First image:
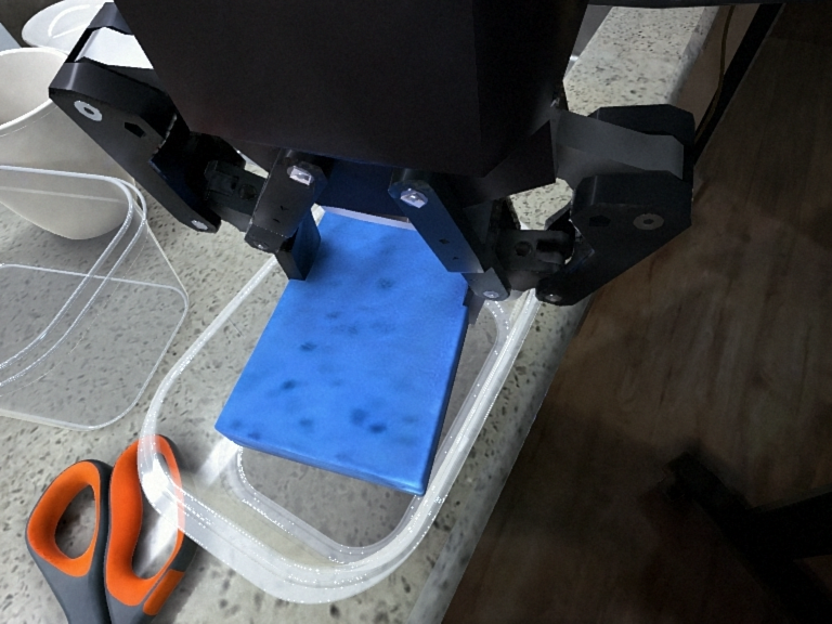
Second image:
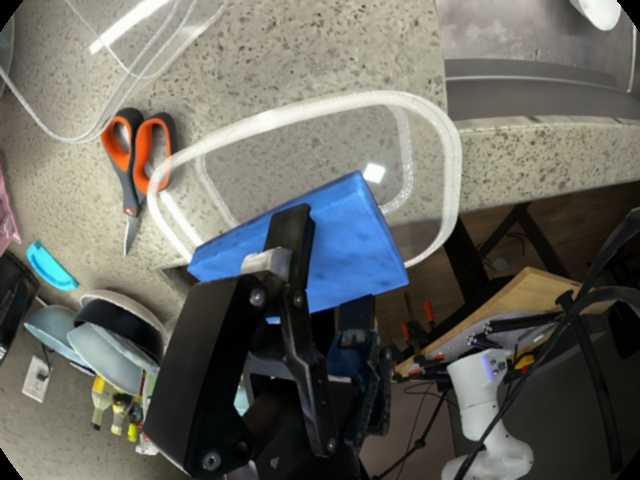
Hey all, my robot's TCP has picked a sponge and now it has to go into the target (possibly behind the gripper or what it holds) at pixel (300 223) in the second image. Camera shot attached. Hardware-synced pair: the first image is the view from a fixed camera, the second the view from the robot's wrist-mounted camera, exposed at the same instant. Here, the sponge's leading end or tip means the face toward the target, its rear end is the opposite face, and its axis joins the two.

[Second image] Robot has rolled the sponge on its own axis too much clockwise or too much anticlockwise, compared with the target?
anticlockwise
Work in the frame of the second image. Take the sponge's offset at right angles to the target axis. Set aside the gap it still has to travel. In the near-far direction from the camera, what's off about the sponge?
It's too far from the camera.
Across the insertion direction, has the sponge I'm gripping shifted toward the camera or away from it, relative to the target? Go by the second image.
It has shifted away from the camera.
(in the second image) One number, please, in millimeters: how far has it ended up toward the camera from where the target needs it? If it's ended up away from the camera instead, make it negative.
-13.6 mm
